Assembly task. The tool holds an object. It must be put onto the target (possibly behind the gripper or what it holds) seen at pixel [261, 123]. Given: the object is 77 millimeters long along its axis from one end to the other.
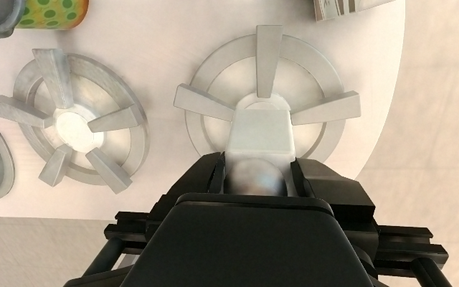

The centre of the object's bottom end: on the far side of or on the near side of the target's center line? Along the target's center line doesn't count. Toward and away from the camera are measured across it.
Near side

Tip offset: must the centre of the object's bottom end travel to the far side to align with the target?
Yes
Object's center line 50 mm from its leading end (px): [258, 174]
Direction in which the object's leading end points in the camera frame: [0.14, -0.40, 0.91]
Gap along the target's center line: 33.5 mm
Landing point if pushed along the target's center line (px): [261, 118]
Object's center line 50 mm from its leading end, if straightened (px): [259, 177]
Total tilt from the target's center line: 1.8°
